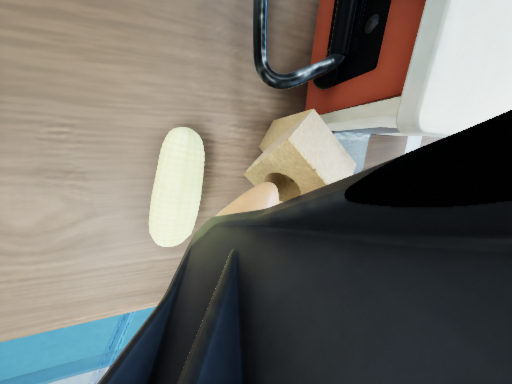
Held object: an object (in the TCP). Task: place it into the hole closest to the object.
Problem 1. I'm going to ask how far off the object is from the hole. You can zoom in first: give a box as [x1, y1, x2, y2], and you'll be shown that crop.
[230, 100, 360, 230]
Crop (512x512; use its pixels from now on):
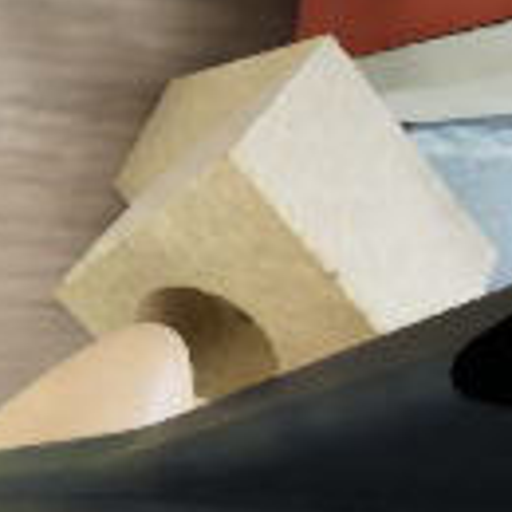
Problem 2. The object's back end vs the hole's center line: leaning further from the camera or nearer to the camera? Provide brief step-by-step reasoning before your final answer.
If it were straight, the object would be seen about 52° from end-on
It's seen about 60° from end-on
Its back end leans 60 - 52 = 8° further from the camera, so its leading end points nearer to the camera
=> Further
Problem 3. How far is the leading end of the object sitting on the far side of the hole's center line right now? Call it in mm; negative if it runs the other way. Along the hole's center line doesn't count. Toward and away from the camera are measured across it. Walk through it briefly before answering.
Leading end at (166, 332), hole at (203, 349)
Gap along the axis ≈ 11.1 mm
Pushed straight in, it lands at (203, 282)
Its miss has a component of 55.5 px nearer to the camera
Scale that way ≈ 4.49 px/mm
Offset = 55.5 / 4.49 = 12.4 mm
=> -12.4
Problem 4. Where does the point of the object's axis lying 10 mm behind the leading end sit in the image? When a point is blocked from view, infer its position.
(130, 392)
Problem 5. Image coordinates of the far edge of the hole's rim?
(176, 385)
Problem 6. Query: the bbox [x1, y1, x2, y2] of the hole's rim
[135, 285, 279, 404]
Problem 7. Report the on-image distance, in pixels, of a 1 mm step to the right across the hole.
6.5
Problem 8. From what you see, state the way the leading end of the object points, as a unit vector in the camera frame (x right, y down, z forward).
[0.49, -0.77, 0.41]
